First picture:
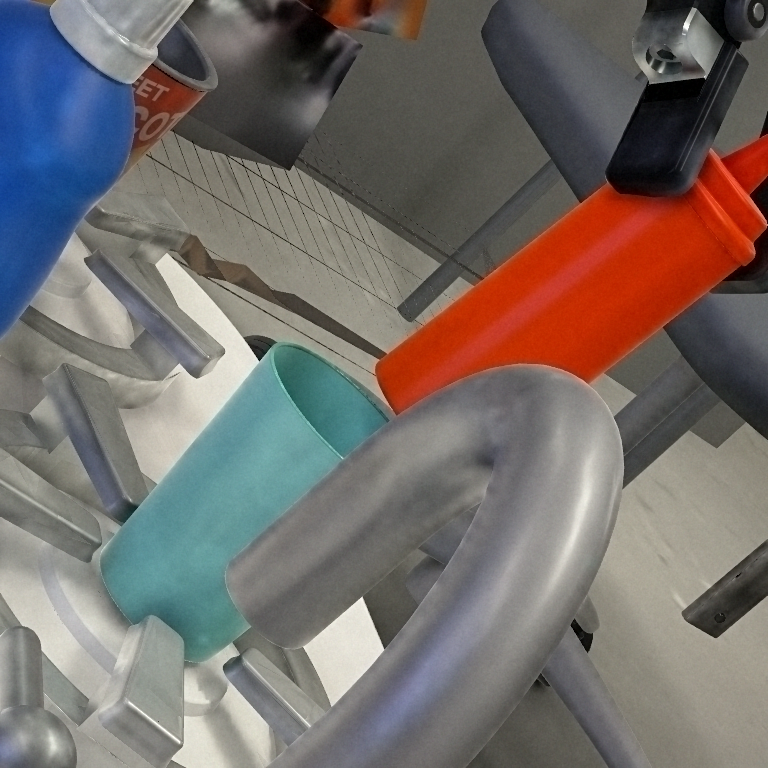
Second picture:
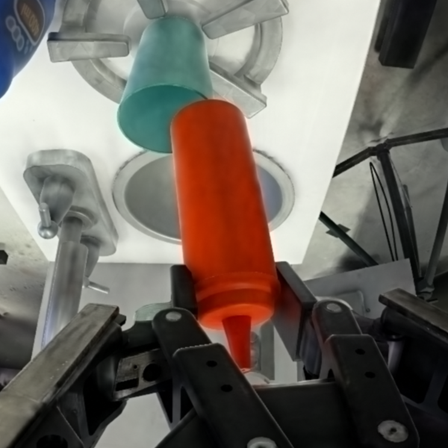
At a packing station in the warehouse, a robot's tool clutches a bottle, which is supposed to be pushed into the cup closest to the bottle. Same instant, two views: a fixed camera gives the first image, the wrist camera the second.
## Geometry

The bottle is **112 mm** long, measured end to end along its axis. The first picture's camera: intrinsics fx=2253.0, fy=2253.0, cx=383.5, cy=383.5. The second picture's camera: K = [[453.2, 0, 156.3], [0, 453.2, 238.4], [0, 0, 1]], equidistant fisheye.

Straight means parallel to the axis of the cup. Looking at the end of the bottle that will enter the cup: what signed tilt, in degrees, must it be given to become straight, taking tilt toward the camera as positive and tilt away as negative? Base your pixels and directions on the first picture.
-3.9°
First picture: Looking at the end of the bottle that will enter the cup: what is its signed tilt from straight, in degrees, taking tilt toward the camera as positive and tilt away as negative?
3.9°
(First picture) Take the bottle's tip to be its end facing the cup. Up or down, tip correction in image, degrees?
Down 5.9°
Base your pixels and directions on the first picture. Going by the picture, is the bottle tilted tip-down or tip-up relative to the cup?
tip-up
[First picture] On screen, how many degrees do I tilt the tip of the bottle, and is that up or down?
5.9°, down
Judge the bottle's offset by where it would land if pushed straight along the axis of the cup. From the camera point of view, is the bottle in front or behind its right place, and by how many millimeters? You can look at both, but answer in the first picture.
Behind, 15.9 mm
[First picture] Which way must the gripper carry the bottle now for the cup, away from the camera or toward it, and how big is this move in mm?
Toward the camera, 15.9 mm.
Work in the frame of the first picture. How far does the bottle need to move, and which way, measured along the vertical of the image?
12.3 mm toward the top
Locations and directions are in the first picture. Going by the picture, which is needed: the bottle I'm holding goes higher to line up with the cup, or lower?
higher
